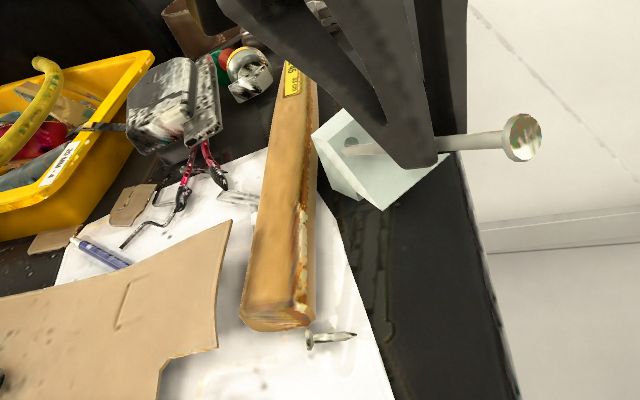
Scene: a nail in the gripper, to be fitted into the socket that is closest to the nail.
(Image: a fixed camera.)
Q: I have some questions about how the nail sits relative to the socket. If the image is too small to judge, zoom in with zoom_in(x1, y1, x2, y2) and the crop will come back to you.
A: zoom_in(300, 110, 400, 210)
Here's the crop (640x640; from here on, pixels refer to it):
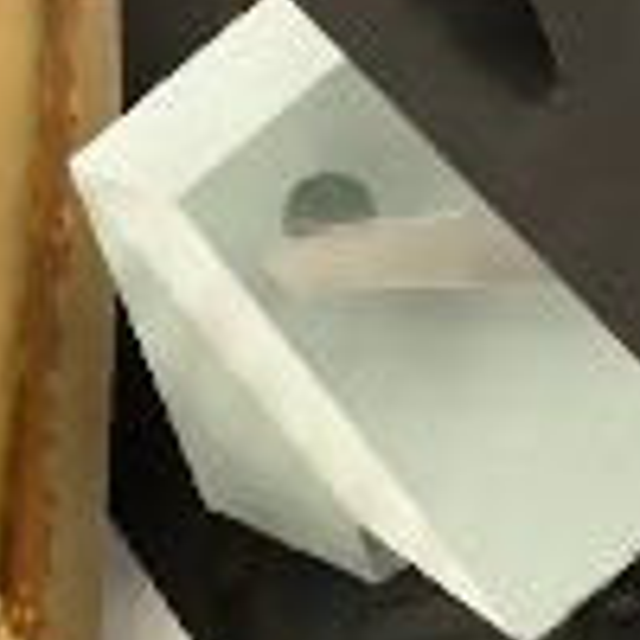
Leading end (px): [269, 262]
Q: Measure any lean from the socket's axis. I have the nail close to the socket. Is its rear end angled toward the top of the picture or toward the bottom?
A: Top
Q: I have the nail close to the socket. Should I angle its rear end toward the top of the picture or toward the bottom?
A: Bottom
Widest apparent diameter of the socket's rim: 98 px
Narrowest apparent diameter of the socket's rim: 91 px
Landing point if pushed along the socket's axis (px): [267, 262]
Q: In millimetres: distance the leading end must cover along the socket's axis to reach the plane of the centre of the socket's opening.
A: Can't tell exactly when looking along the axis: probably 0 to 9 mm. A side view would settle it.
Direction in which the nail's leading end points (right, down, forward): [-0.37, -0.08, 0.92]
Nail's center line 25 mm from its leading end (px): [463, 248]
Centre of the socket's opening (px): [329, 219]
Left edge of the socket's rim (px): [282, 219]
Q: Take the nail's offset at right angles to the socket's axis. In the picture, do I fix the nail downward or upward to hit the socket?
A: Fix it upward in the picture.
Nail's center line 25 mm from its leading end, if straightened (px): [370, 303]
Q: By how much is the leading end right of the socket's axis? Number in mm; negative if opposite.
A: -4.0
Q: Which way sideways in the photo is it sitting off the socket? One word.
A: left
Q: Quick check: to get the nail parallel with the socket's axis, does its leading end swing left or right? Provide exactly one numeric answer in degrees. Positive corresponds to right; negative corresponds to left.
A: 12.5
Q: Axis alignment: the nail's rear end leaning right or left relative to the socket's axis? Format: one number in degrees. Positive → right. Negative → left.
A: 12.5
